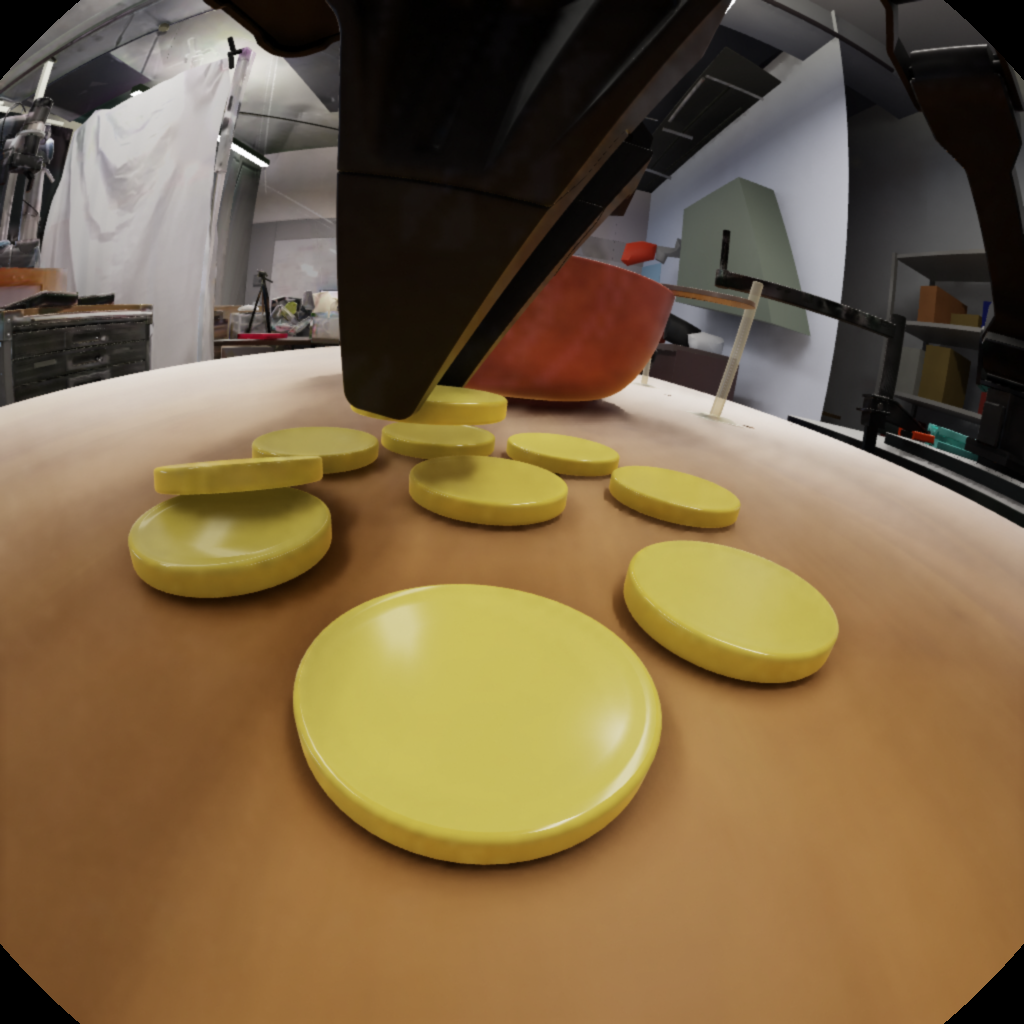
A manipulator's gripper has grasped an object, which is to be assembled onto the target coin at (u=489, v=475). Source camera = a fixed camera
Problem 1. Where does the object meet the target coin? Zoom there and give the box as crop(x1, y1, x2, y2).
crop(300, 310, 700, 710)
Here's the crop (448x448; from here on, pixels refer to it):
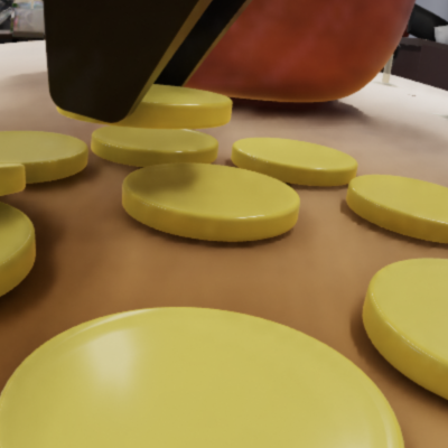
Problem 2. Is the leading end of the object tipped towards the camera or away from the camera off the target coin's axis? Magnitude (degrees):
0.9 deg towards
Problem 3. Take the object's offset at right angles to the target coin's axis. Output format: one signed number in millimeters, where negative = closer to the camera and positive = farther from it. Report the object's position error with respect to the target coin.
5
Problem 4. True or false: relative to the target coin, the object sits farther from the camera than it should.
True
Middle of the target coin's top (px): [212, 185]
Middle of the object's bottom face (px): [143, 113]
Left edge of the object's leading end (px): [59, 108]
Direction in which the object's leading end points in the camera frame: [-0.12, 0.93, 0.34]
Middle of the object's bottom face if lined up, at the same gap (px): [218, 125]
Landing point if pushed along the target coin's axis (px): [139, 170]
